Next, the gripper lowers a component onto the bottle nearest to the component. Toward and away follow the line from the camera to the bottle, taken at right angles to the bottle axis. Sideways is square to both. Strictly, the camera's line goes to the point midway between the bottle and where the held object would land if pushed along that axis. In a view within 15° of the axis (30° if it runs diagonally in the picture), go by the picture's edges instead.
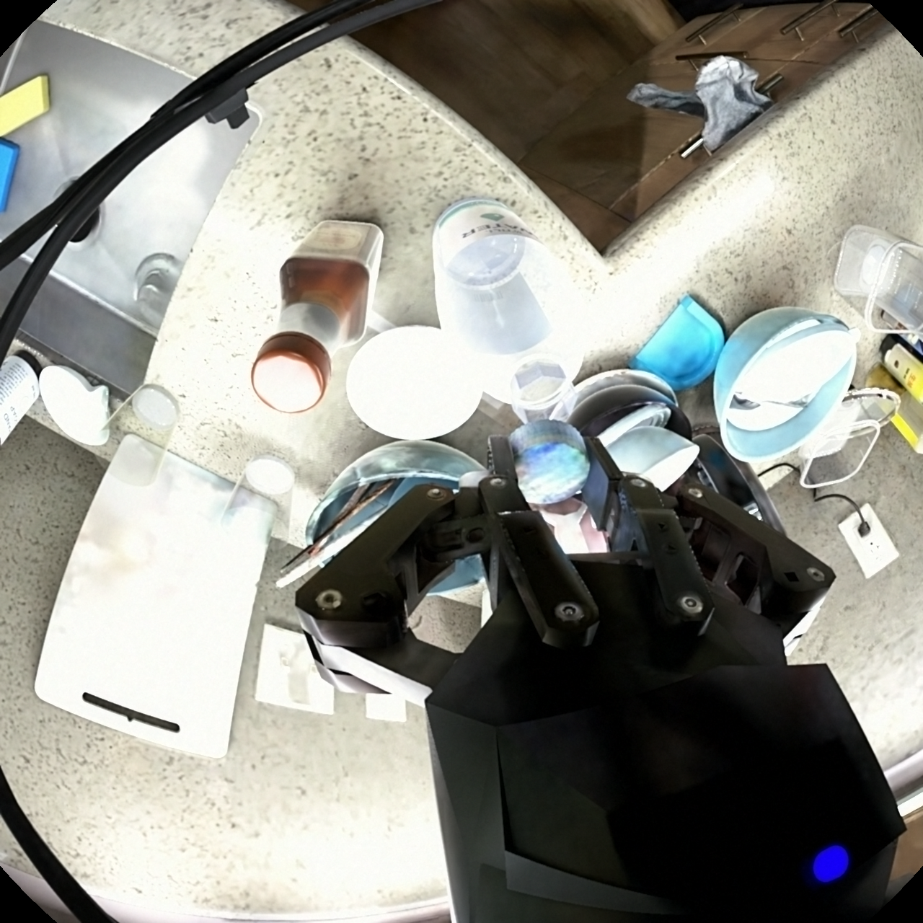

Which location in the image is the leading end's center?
(543, 451)
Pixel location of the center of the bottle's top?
(546, 402)
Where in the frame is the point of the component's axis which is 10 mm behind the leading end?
(547, 468)
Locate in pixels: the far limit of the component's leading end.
(553, 479)
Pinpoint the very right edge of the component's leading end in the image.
(583, 439)
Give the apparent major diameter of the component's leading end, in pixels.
81
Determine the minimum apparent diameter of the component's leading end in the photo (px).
61
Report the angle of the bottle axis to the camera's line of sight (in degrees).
41
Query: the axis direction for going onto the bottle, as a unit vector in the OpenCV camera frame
[-0.08, -0.71, 0.70]
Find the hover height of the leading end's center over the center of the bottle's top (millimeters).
16.7
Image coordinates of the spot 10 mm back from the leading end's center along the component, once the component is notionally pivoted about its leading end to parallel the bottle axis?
(549, 469)
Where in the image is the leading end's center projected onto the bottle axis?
(555, 429)
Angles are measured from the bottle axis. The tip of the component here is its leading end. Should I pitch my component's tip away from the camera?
No.
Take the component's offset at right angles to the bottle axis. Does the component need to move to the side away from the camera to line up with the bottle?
No
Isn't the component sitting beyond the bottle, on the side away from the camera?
Yes
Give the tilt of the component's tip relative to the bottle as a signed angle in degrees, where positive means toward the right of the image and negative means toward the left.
+4°
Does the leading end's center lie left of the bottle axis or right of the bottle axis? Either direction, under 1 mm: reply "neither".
left
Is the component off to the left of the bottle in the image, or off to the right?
It's off to the left.
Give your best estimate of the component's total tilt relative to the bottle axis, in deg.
7
